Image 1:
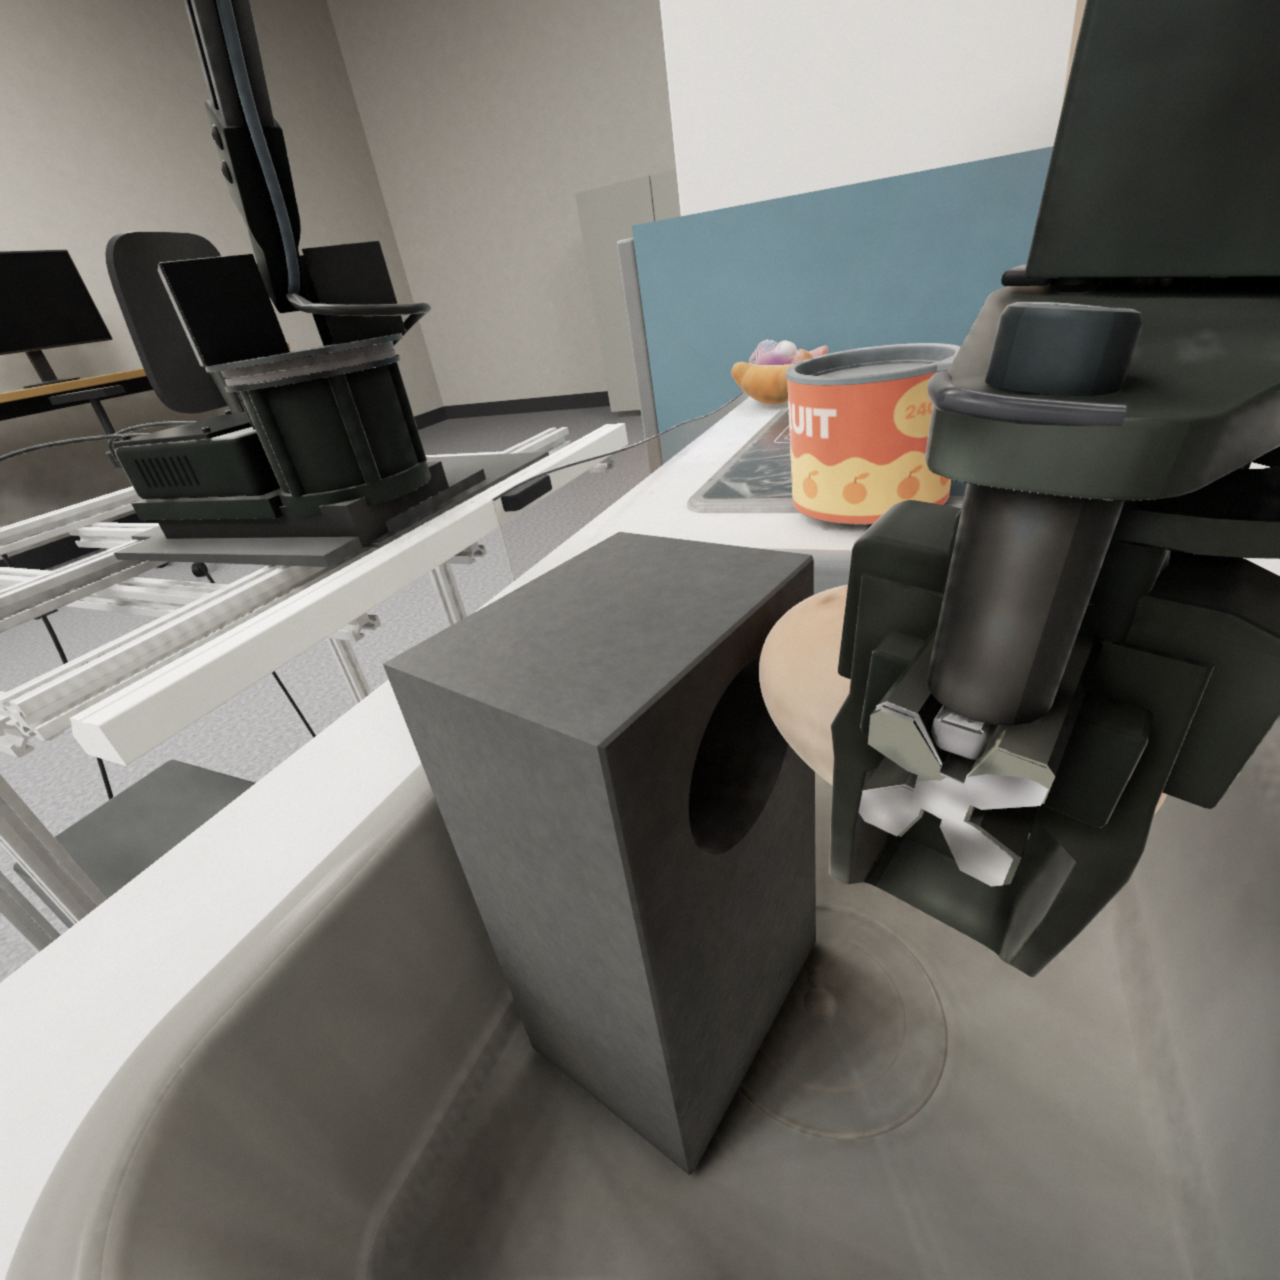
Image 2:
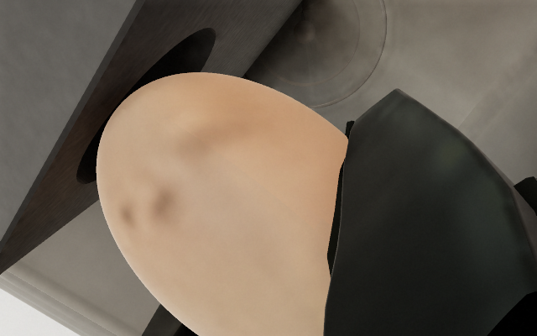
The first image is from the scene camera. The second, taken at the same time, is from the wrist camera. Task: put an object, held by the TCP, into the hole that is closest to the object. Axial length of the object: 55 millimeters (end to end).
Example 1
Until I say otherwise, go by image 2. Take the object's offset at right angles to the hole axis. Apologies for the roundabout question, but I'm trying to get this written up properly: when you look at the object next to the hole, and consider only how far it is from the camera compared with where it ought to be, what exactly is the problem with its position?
It's too close to the camera
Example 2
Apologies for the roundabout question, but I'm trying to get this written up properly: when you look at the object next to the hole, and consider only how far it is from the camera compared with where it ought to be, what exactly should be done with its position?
Move it farther from the camera
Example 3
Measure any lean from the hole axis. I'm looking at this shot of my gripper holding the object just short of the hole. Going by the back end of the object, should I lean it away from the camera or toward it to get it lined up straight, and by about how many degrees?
Toward the camera, 8°
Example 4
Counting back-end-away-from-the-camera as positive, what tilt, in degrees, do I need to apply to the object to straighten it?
-8 degrees
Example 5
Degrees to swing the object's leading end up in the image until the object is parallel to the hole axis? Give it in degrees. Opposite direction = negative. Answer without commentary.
0
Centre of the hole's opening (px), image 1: [747, 754]
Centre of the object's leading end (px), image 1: [771, 643]
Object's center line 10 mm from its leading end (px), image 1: [824, 663]
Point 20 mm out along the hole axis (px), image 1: [859, 791]
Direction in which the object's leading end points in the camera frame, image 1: [-0.75, -0.33, 0.57]
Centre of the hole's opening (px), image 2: [150, 109]
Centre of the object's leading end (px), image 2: [121, 104]
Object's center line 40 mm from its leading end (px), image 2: [322, 277]
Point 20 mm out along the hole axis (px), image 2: [231, 179]
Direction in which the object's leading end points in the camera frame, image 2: [-0.72, -0.65, -0.23]
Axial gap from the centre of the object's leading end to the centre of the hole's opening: 1.1 mm
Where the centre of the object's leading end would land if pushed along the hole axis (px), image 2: [115, 99]
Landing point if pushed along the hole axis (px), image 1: [765, 642]
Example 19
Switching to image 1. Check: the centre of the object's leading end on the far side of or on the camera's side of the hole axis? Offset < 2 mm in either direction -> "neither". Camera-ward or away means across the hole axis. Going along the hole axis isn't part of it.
Camera's side
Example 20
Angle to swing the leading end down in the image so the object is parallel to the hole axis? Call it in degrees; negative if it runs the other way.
8
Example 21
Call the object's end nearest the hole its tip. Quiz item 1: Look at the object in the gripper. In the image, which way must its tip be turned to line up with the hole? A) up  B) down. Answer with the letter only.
B
